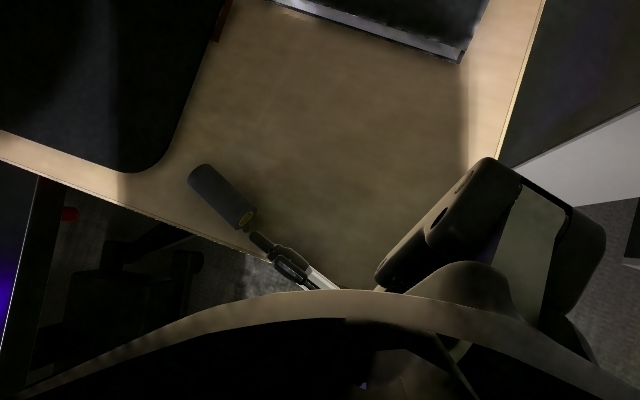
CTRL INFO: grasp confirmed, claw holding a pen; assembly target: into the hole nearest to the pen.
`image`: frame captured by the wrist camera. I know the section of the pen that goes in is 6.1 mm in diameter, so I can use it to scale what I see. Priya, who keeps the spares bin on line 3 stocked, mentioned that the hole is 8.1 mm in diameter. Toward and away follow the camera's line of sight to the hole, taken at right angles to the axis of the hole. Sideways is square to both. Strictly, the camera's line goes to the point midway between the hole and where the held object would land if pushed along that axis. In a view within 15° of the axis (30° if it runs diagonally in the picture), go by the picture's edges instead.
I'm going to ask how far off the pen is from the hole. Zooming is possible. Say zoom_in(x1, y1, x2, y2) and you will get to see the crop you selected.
zoom_in(210, 190, 310, 290)
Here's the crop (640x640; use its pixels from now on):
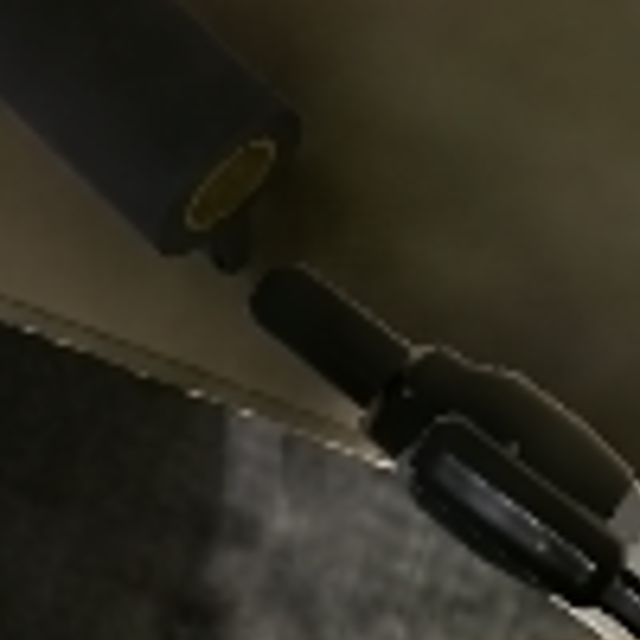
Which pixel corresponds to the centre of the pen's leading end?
(263, 282)
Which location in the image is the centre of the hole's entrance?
(231, 184)
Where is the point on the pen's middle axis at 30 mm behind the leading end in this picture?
(565, 515)
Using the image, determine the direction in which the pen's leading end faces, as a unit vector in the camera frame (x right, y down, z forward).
[-0.80, -0.59, 0.08]
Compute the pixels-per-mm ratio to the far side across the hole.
4.3
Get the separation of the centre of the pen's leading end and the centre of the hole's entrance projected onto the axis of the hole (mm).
7 mm
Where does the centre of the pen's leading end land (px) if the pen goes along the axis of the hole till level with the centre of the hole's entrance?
(203, 225)
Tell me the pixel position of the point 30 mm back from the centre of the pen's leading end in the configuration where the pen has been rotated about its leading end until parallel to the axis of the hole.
(538, 544)
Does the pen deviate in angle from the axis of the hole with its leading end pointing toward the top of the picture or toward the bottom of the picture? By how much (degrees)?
Down, 6°
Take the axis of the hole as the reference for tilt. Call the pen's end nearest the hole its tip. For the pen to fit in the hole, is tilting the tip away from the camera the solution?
Yes
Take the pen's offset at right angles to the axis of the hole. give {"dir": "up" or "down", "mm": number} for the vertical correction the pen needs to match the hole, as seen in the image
{"dir": "up", "mm": 4}
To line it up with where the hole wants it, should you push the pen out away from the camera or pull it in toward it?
Pull in
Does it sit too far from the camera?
Yes.
